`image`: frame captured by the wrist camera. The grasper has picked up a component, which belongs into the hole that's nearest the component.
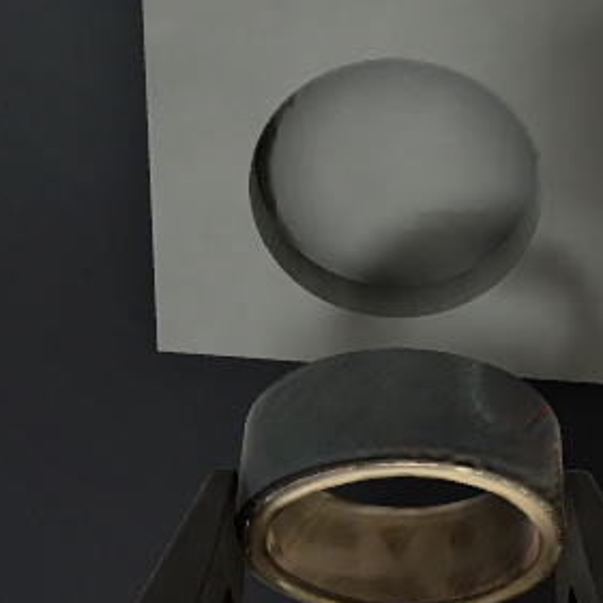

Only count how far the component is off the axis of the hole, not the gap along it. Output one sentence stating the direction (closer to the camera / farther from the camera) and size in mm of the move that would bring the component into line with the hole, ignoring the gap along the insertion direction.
Move it 17.5 mm closer to the camera.
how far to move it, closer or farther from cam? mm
closer, 17.5 mm
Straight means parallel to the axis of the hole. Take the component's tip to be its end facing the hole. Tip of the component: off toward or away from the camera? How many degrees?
Toward, 15°
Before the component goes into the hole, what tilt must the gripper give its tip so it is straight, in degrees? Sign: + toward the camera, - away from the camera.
-15°
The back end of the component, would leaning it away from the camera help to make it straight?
No
